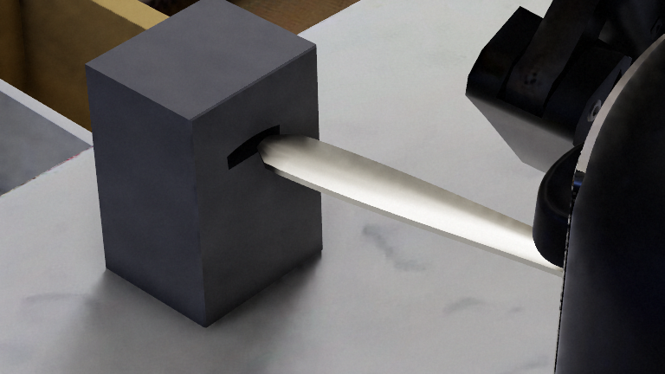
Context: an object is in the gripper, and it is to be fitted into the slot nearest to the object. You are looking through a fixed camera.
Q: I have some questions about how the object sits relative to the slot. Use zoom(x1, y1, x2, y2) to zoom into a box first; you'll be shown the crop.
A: zoom(140, 20, 420, 300)
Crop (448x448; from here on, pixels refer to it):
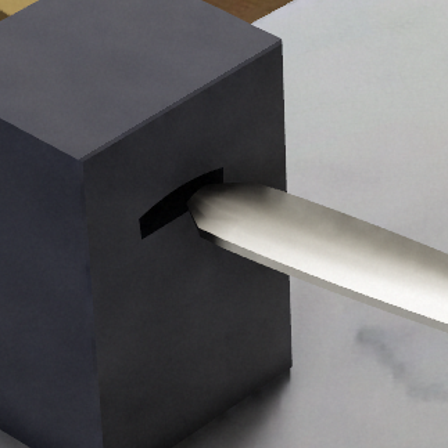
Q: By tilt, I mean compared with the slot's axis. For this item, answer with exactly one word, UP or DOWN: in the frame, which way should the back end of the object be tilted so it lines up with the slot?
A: DOWN
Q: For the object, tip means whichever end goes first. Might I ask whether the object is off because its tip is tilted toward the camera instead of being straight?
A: Yes
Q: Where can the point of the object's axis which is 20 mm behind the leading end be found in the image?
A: [295, 234]
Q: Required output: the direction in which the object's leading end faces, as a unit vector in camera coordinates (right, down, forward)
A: [-0.83, -0.32, 0.45]
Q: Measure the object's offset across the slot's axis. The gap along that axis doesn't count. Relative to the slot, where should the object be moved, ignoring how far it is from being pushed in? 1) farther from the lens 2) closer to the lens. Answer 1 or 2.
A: 1
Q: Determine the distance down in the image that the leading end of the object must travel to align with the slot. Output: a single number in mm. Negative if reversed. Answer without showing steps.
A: 1.8
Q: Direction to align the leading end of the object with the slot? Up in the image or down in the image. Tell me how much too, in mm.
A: 1.8 mm down
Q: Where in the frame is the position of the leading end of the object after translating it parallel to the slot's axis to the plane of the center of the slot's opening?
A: [182, 188]
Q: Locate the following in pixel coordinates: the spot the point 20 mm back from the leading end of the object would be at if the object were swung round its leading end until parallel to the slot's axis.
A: [283, 241]
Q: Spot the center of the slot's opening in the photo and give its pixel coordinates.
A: [181, 200]
